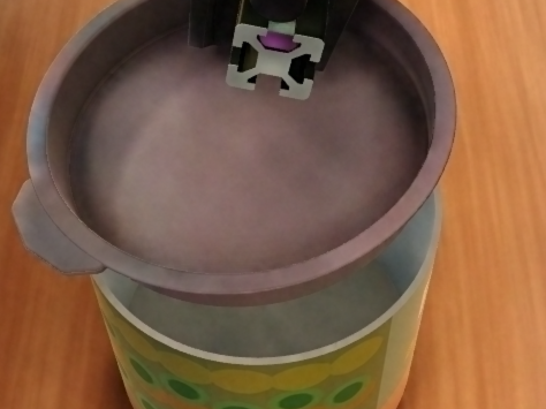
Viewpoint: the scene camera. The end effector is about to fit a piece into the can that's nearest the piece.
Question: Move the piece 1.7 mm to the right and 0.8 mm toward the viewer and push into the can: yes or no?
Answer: No. Tilt the piece's rear end 4° to the right, pivoting on its bottom. Then make that move, and guide it straight in.
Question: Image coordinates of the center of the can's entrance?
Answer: [260, 198]
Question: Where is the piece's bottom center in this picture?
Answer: [247, 146]
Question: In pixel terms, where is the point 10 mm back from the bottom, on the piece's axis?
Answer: [240, 106]
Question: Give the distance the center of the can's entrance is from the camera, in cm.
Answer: 17.4 cm
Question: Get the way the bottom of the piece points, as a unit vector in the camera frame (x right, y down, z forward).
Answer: [0.08, 0.59, 0.80]
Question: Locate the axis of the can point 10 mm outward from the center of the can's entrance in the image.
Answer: [258, 163]
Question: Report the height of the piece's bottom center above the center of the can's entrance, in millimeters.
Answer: 13.9 mm
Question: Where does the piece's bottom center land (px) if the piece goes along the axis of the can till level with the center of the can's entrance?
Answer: [249, 195]
